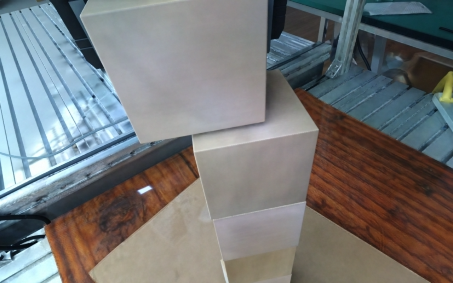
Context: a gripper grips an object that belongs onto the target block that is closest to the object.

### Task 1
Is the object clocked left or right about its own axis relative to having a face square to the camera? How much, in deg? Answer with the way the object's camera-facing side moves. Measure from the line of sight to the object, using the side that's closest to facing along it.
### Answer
left, 2°

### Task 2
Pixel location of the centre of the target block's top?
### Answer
(243, 103)

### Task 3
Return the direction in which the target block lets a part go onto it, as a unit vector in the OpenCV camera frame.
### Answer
[0.09, 0.72, 0.68]

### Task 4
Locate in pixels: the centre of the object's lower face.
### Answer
(198, 95)

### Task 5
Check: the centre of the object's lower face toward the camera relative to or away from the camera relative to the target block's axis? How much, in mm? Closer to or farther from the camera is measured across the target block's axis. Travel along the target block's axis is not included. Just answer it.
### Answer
away, 7 mm

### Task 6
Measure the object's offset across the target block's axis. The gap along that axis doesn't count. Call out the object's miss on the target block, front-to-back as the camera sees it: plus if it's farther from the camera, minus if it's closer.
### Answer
+7 mm

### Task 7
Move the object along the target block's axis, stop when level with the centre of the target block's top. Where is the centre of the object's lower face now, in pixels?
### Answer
(199, 101)

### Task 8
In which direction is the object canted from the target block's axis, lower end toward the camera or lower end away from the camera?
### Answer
away

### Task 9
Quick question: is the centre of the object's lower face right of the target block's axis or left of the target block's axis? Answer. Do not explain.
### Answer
left

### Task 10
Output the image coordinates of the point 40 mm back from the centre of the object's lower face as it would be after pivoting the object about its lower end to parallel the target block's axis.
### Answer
(183, 19)

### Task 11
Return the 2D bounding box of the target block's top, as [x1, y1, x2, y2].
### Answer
[185, 68, 320, 152]
